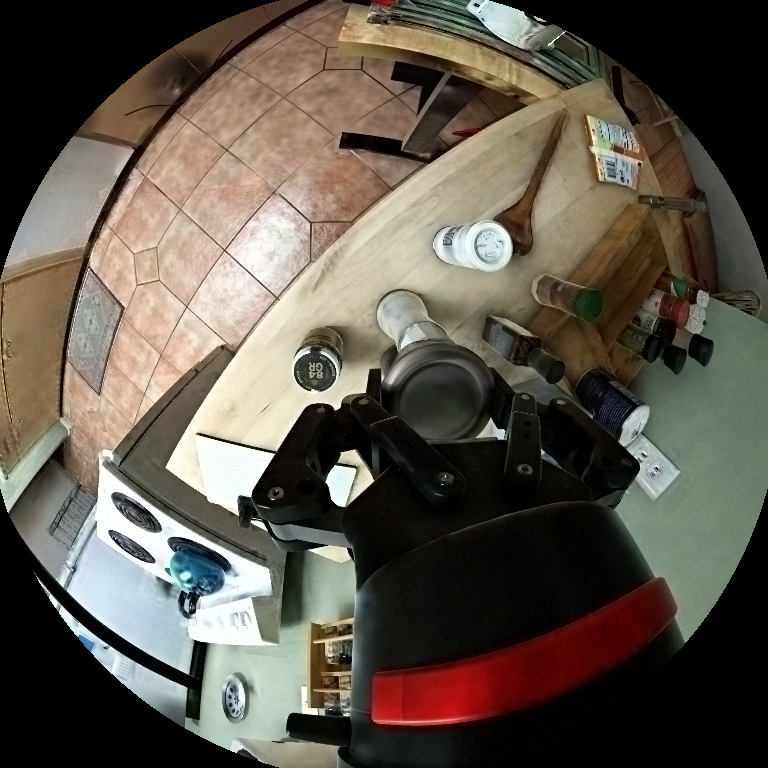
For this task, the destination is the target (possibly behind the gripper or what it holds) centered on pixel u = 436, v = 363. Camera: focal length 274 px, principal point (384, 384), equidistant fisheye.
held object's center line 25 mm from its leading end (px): (429, 383)
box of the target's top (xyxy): [408, 337, 461, 388]
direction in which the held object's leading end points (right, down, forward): [-0.01, -0.32, 0.95]
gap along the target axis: 8.2 mm
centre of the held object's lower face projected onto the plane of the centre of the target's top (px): (421, 367)
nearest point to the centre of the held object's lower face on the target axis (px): (439, 368)
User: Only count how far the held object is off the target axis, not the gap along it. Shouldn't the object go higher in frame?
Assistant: Yes
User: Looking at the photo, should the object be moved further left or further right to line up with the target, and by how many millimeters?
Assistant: Further right, 11.2 mm
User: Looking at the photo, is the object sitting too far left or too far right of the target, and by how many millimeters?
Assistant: Too far left, 11.2 mm
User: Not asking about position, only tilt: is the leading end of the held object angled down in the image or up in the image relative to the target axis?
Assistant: down
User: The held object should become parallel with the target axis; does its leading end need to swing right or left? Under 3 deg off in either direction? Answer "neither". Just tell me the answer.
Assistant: left
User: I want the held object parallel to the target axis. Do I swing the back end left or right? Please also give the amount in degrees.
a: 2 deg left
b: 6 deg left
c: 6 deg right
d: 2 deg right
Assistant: c
